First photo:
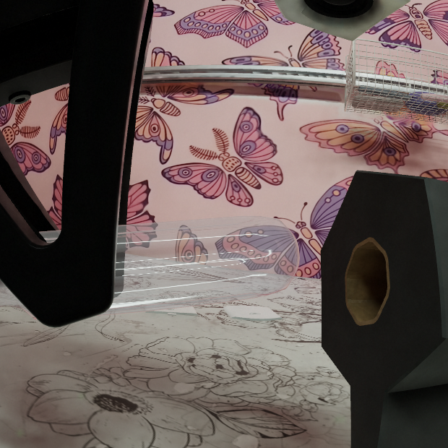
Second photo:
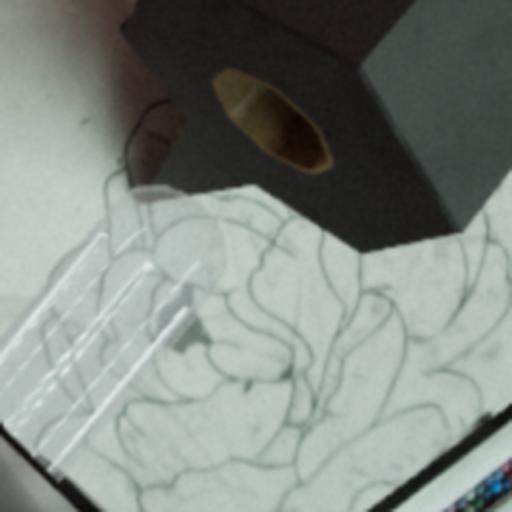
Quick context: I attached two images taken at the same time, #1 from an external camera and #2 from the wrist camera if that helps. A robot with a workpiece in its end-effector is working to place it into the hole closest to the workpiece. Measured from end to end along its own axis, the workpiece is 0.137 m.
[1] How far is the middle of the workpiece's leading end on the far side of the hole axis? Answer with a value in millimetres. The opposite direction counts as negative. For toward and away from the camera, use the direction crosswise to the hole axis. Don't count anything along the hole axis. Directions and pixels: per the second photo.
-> -6.3
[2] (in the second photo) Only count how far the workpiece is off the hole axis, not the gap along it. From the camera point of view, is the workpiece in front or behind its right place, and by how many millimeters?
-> In front, 6.3 mm
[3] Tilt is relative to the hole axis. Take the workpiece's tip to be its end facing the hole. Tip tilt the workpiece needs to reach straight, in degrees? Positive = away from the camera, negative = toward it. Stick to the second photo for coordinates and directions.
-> +12°
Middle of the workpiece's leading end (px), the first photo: (293, 252)
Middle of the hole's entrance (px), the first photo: (365, 282)
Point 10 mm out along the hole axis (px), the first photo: (328, 280)
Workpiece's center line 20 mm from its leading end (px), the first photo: (209, 261)
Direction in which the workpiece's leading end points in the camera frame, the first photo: [0.97, -0.08, 0.24]
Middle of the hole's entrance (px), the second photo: (271, 122)
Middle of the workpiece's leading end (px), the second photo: (199, 204)
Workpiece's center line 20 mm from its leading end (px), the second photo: (104, 317)
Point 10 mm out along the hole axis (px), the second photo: (228, 171)
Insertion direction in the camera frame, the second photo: [0.67, -0.69, 0.28]
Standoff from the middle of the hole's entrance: 18.5 mm
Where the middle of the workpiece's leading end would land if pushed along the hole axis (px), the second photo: (282, 109)
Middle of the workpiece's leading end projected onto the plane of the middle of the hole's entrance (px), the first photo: (362, 257)
